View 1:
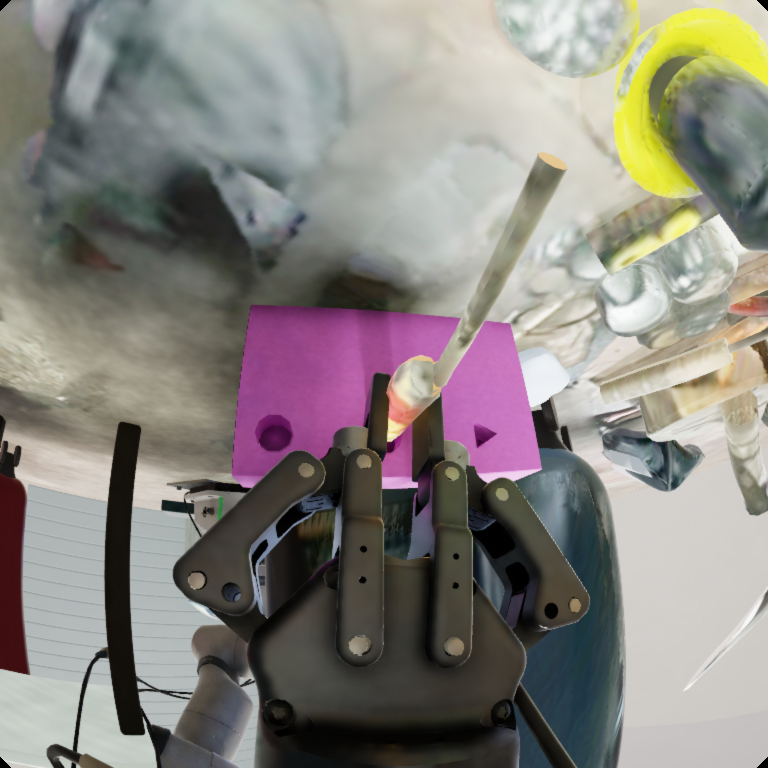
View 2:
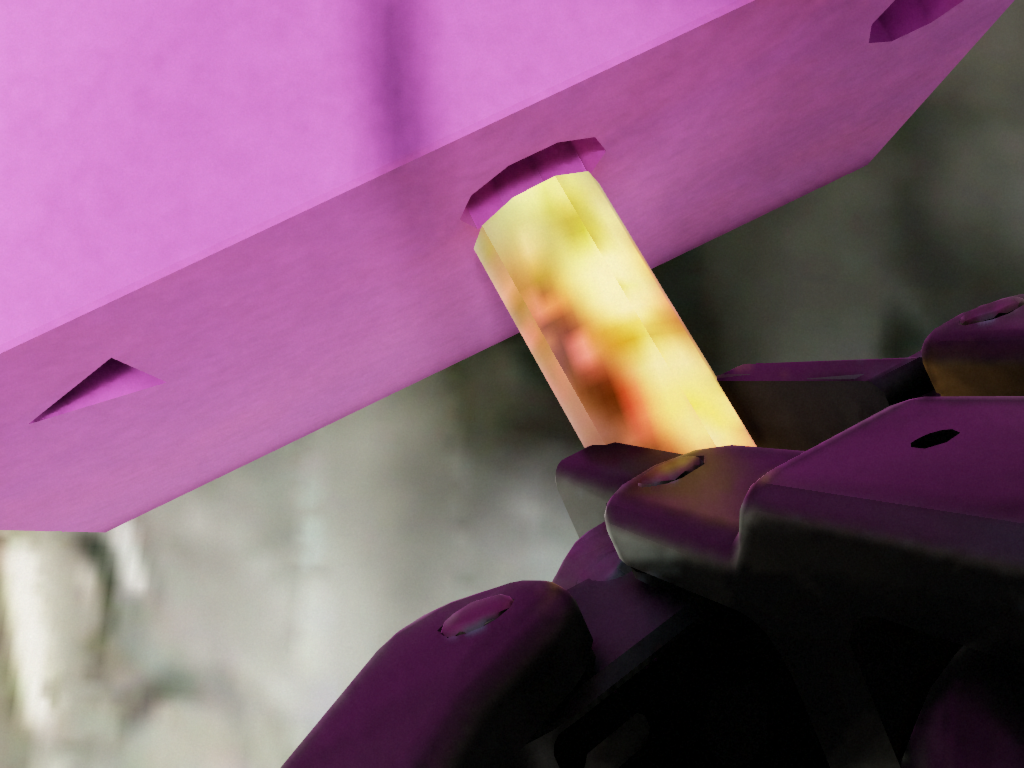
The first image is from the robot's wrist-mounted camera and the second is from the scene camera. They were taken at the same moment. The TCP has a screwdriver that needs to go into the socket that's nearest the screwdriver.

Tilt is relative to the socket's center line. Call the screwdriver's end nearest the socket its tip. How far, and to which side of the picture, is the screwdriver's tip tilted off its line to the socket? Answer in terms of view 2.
3° to the left
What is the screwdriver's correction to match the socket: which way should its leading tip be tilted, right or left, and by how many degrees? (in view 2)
Right, 3 degrees
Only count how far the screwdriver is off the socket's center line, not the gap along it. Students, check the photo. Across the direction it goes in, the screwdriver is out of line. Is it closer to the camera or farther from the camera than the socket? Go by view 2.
Farther
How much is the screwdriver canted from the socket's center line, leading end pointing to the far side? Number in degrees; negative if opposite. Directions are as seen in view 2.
3
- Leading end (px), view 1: (385,425)
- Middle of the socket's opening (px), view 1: (384,434)
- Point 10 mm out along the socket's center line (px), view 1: (388,428)
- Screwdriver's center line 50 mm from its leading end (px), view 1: (406,391)
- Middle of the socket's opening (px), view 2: (533,185)
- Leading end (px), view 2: (535,214)
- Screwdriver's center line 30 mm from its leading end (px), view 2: (654,419)
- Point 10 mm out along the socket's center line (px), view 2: (570,256)
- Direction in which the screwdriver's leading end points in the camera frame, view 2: [-0.47, -0.86, 0.21]
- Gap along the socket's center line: 2.0 mm
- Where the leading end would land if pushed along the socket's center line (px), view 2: (528,200)
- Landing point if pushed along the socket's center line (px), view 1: (384,426)
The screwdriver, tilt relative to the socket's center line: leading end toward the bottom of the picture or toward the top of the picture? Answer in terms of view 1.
Up
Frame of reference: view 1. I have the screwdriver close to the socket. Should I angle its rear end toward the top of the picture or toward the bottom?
Top
